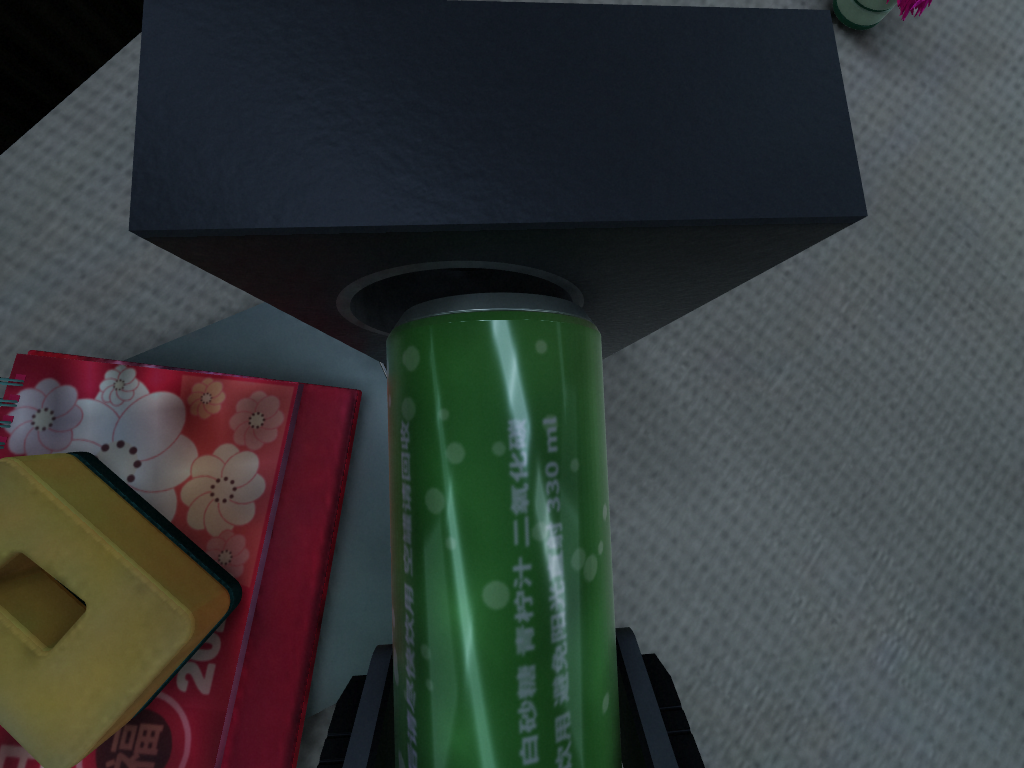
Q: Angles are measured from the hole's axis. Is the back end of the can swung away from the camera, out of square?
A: Yes

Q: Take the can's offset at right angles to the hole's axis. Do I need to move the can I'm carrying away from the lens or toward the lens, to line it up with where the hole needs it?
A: I need to move it away from the lens.

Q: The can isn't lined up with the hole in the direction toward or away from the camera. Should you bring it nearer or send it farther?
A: Farther

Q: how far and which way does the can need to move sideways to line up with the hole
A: 7.8 mm left
